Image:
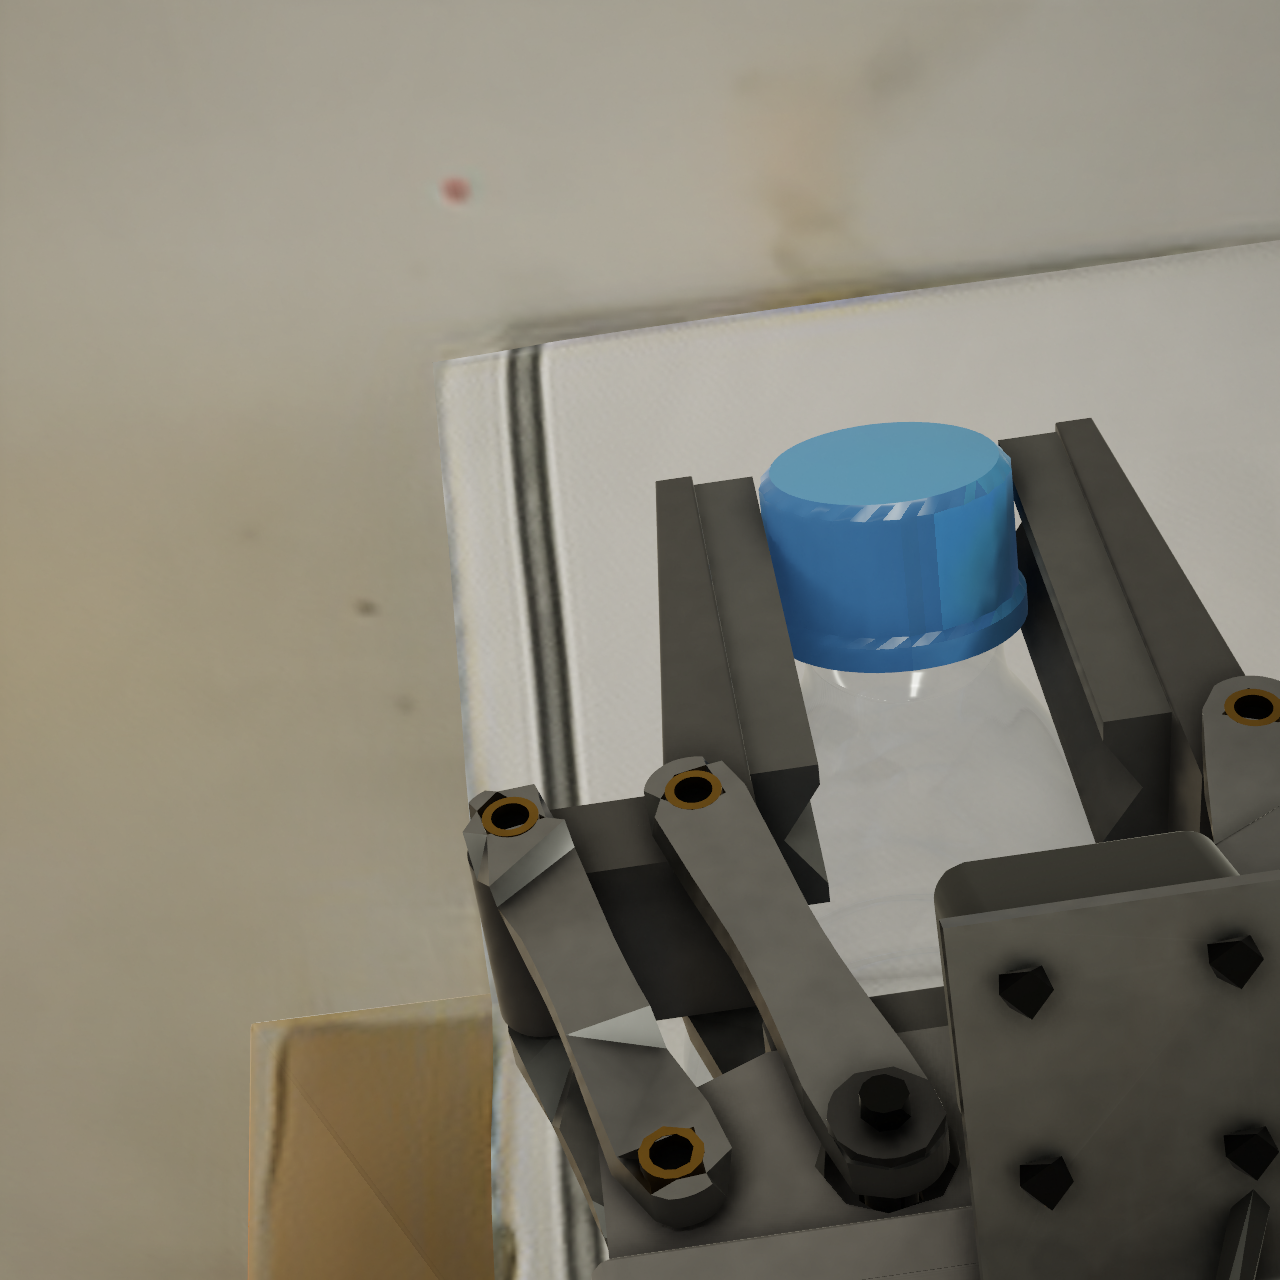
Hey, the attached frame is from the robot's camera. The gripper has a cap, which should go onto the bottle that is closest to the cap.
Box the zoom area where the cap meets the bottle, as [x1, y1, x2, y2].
[530, 390, 1070, 930]
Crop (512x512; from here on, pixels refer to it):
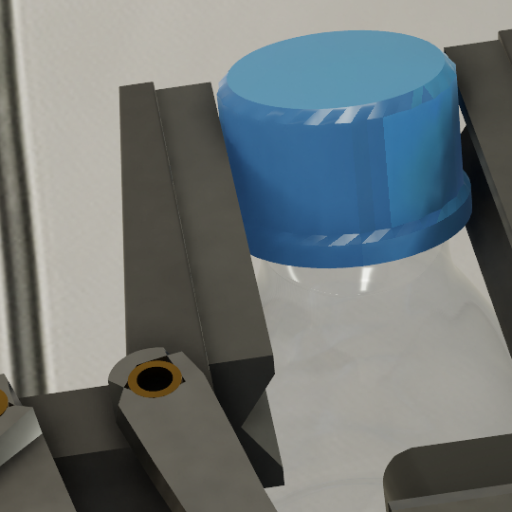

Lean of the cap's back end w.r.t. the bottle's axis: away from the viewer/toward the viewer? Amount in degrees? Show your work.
Leading end at (347, 215)
20 mm back along its center line: (335, 74)
If it were straight, that would be at (338, 106)
The difference has a component of 40.0 px away from the viewer
At about 5.36 px/mm, that's 40.0 / 5.36 = 7.5 mm
Its back end leans asin(7.5 / 20) = 22° that way, so its leading end points toward the viewer
Answer: 22 degrees away

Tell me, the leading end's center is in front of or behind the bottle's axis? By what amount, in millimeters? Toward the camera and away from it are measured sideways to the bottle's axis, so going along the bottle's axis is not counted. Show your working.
Leading end at (347, 215), bottle at (351, 222)
Gap along the axis ≈ 6.7 mm
Pushed straight on, it lands at (350, 249)
Its miss has a component of 26.7 px toward the viewer
Scale that way ≈ 5.38 px/mm
Offset = 26.7 / 5.38 = 5.0 mm
Answer: 5.0 mm in front

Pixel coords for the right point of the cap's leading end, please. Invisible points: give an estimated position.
(471, 204)

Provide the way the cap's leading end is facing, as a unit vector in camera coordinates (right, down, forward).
[0.12, 0.90, 0.41]

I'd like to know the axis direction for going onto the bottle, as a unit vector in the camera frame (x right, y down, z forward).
[0.13, 0.68, 0.72]
